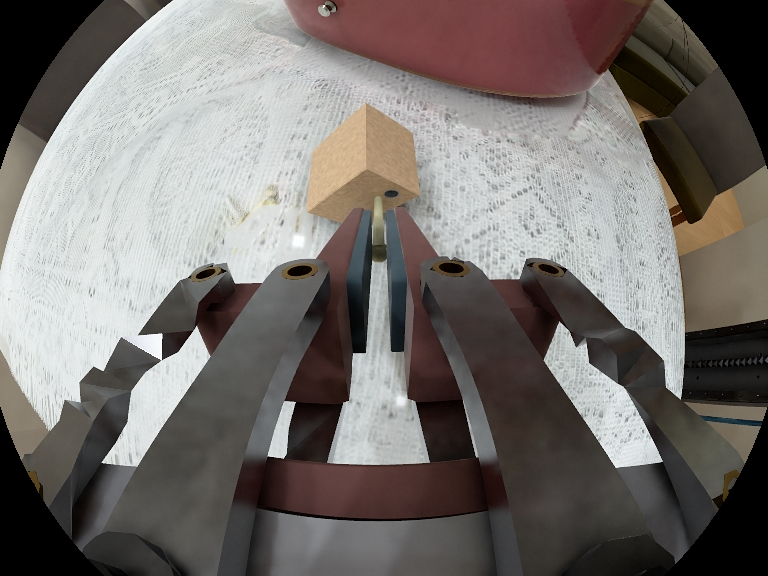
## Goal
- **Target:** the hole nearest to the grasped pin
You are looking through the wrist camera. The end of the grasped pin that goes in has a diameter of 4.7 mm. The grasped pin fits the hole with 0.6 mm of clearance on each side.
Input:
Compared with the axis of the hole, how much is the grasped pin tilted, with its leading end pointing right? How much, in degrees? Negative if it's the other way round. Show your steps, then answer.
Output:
Leading end at (378, 197)
30 mm back along its center line: (378, 262)
If it were straight, that would be at (380, 262)
The difference has a component of 1.5 px left
At about 2.49 px/mm, that's 1.5 / 2.49 = 0.6 mm
Its rear end leans asin(0.6 / 30) = 1° that way, so its leading end points right
So: 1
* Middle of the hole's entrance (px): (391, 193)
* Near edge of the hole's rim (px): (391, 190)
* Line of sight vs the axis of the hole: 59°
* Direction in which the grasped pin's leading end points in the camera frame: [-0.02, -0.98, 0.22]
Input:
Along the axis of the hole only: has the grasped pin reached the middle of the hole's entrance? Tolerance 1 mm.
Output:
Yes
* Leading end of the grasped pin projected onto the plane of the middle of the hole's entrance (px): (378, 197)
